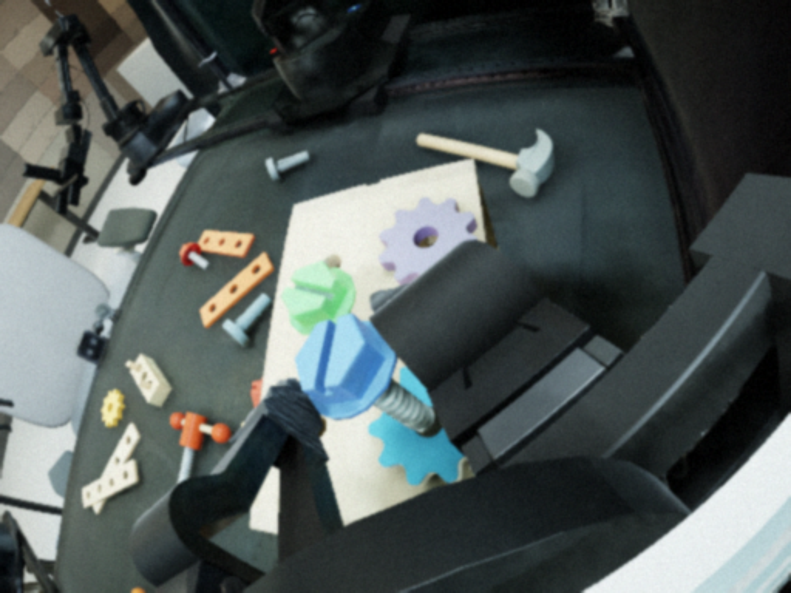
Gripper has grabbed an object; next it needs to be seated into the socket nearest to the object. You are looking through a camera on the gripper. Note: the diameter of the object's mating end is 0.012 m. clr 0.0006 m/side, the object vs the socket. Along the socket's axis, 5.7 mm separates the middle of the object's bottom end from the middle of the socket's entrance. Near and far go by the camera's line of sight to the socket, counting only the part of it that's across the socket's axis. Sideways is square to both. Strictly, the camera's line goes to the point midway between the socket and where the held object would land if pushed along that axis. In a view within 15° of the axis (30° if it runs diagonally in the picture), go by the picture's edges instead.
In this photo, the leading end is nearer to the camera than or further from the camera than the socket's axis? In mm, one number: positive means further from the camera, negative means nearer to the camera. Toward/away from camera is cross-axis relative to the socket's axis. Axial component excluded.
0

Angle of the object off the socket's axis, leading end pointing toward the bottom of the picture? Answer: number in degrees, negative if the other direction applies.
4

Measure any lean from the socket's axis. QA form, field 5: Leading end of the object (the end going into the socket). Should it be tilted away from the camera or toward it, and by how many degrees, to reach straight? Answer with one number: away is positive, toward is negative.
15°

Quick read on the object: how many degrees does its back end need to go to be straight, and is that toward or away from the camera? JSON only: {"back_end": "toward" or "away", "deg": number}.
{"back_end": "toward", "deg": 15}
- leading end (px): x=423, y=419
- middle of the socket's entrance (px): x=428, y=421
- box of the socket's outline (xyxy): [412, 406, 443, 437]
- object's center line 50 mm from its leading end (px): x=347, y=364
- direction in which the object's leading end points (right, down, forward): [0.52, 0.56, 0.65]
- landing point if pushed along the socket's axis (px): x=427, y=421
